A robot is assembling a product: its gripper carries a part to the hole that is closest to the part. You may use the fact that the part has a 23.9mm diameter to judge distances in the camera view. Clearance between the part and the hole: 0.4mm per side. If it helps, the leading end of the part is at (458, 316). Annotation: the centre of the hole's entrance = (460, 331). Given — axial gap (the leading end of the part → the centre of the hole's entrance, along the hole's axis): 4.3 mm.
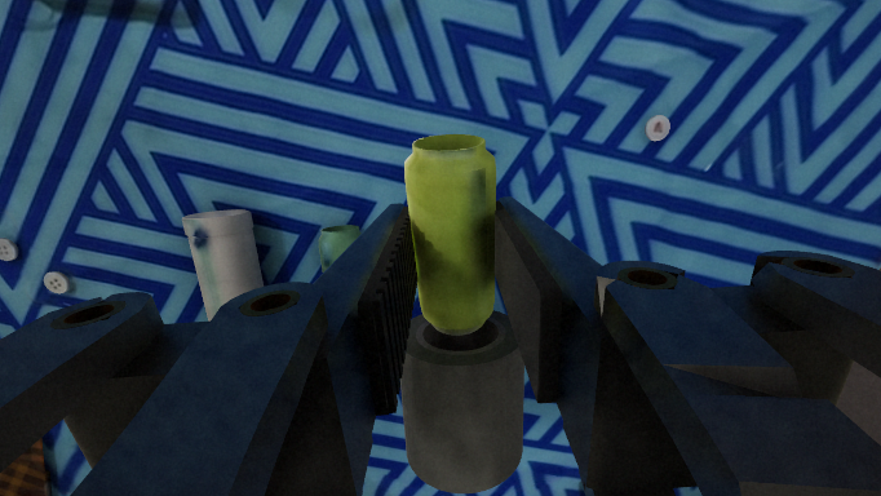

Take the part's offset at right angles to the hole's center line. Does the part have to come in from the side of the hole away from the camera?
Yes

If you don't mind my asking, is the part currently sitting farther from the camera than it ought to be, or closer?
farther

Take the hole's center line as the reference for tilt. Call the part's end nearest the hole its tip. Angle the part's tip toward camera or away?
toward

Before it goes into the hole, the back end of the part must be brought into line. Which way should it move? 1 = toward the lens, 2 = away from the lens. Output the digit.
2

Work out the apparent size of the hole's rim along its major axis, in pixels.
76

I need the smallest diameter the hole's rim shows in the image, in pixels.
35

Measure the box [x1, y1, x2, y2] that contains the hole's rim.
[422, 315, 498, 350]

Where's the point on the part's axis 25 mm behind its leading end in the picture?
(454, 250)

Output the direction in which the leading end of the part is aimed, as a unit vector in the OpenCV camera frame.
[0.04, 0.86, 0.51]

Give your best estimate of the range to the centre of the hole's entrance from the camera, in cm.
12.0 cm

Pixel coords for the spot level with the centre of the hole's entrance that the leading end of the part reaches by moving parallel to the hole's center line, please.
(458, 328)

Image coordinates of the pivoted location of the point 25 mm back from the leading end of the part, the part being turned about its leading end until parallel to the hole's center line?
(455, 242)
